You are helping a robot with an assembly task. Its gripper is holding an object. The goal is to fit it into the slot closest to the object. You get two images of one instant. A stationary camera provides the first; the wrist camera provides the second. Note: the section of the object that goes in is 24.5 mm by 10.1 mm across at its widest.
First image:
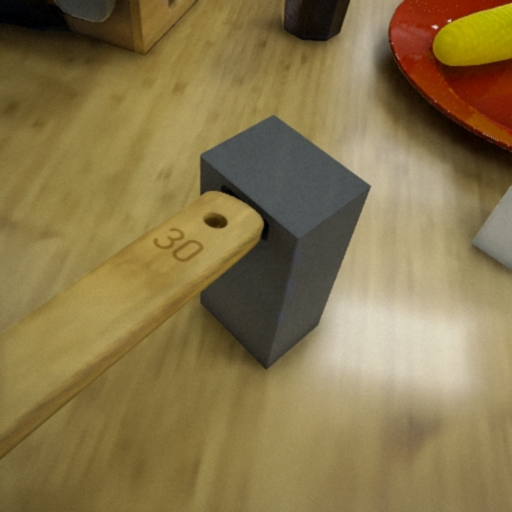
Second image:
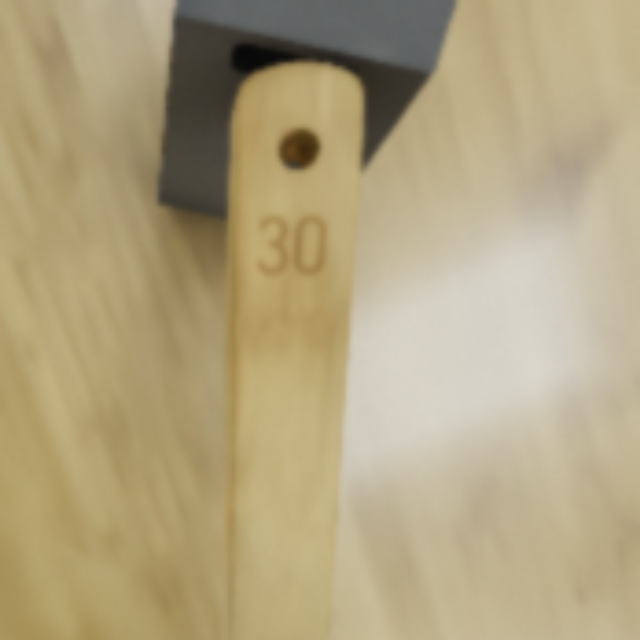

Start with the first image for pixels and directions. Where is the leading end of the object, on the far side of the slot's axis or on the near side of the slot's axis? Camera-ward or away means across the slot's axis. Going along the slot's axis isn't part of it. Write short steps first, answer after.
The first image: leading end at (241, 210), slot at (243, 212)
The second image: leading end at (297, 74), slot at (292, 69)
Let g be the gap along the axis, d the offset away from the first image's camera, and s the offset downward in the first image
s ≈ -1.2 mm
In the first image it looks 0.2 mm out along the axis: 0.87 g + 0.49 d = 0.2
In the second image it looks 1.1 mm across the axis (right is positive): -0.57 d + 0.82 s = 1.1
Solving: g = 2.3 mm, d = -3.7 mm
=> near side
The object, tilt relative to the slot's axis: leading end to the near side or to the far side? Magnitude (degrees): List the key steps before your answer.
If it were straight, the object would be seen about 61° from end-on
It's seen about 44° from end-on
Its tail end leans 61 - 44 = 17° to the near side, so its leading end points to the far side
=> far side, 17°
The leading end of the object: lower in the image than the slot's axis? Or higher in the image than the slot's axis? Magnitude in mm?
higher, 1.2 mm
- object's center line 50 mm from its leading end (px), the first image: (145, 284)
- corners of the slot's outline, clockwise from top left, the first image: (221, 182), (269, 223), (266, 243), (220, 202)
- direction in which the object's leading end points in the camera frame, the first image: [0.53, -0.49, 0.70]
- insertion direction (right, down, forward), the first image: [0.72, -0.51, 0.46]
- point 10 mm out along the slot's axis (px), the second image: (277, 127)
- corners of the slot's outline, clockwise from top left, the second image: (234, 40), (362, 69), (347, 96), (228, 69)
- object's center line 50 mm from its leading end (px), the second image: (284, 337)
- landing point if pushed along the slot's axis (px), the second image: (301, 60)
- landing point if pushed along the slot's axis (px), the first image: (246, 206)
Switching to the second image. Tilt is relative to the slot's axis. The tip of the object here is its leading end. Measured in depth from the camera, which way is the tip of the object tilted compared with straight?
Away from the camera
